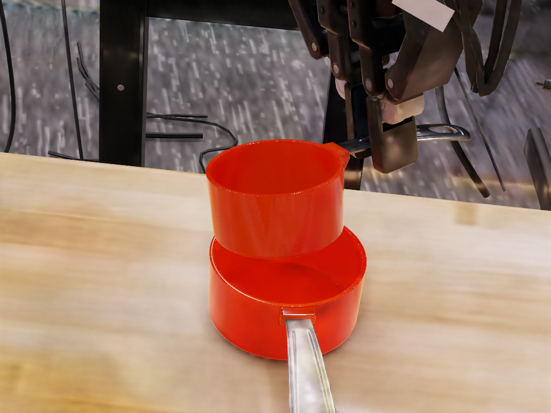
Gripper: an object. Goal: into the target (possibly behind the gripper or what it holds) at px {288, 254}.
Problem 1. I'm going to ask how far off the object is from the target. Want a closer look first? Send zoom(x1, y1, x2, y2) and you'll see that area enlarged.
zoom(120, 110, 420, 410)
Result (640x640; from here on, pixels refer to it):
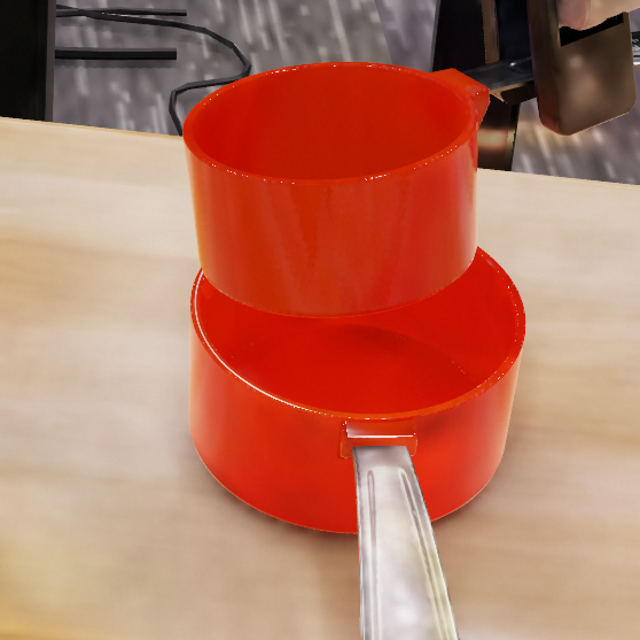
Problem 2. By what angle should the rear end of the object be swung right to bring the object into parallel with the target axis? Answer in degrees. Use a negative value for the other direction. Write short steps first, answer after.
Bottom at [338, 256]
30 mm back along its center line: [330, 129]
If it were straight, that would be at [349, 143]
The difference has a component of 20.7 px left
At about 4.77 px/mm, that's 20.7 / 4.77 = 4.3 mm
Its rear end leans asin(4.3 / 30) = 8° that way, so its bottom points right
Answer: 8
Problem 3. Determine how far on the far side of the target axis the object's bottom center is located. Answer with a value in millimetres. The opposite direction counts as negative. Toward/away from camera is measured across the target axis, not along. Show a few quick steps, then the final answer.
Bottom at [338, 256], target at [358, 308]
Gap along the axis ≈ 11.0 mm
Pushed straight in, it lands at [335, 296]
Its miss has a component of 9.9 px farther from the camera
Scale that way ≈ 2.9 px/mm
Offset = 9.9 / 2.9 = 3.4 mm
Answer: 3.4
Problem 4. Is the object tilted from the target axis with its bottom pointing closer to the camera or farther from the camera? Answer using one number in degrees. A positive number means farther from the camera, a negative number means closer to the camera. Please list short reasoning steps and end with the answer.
If it were straight, the object would be seen about 52° from end-on
It's seen about 63° from end-on
Its rear end leans 63 - 52 = 11° farther from the camera, so its bottom points closer to the camera
Answer: -11
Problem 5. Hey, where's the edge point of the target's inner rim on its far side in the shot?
[367, 212]
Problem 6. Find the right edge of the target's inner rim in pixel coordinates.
[518, 324]
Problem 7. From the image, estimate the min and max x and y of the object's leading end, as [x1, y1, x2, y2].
[201, 196, 475, 321]
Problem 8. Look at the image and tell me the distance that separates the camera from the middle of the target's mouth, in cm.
65.8 cm
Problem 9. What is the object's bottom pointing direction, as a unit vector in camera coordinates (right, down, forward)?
[0.06, 0.90, 0.44]
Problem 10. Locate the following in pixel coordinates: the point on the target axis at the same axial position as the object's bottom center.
[362, 268]
